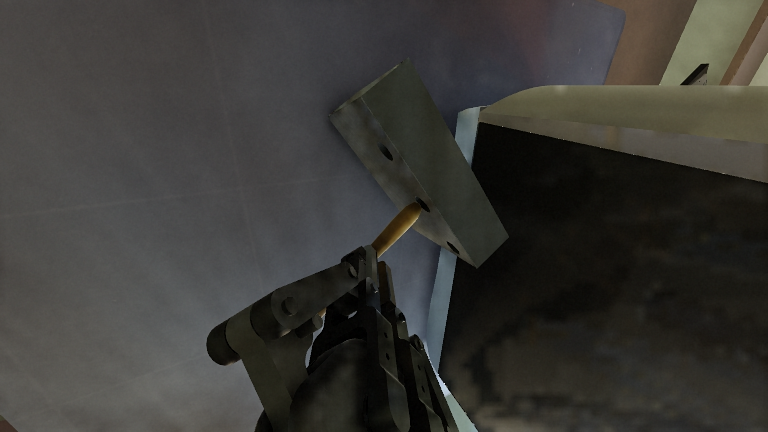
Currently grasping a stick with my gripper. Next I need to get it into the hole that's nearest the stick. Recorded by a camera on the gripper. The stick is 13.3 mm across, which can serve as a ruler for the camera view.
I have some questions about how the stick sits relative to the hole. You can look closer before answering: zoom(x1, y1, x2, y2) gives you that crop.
zoom(360, 170, 460, 270)
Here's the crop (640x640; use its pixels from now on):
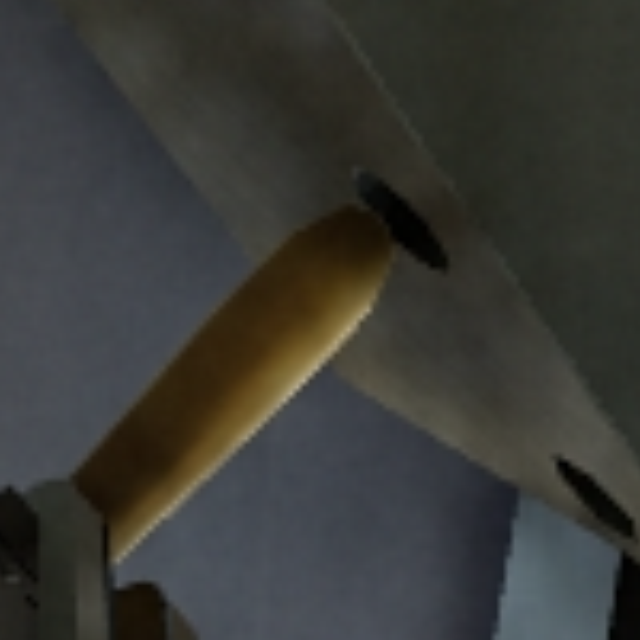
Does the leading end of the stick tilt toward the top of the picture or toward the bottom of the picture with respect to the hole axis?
up
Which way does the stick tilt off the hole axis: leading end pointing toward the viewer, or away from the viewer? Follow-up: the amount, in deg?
away, 12°
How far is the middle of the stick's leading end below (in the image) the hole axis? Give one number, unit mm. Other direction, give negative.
-1.8
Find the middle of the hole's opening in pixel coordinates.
x=400, y=221
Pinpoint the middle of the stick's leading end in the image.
x=377, y=221
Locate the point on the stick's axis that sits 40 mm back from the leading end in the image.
x=153, y=456
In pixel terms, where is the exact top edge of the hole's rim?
x=353, y=170
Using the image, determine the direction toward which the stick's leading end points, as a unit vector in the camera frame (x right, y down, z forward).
[0.67, -0.67, 0.33]
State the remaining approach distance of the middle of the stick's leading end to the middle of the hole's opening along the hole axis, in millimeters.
2.1 mm
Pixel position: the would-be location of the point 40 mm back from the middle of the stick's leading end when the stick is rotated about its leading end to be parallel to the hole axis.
x=129, y=448
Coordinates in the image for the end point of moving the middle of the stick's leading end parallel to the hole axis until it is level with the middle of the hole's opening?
x=389, y=210
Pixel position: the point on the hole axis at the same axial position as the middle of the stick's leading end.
x=387, y=232
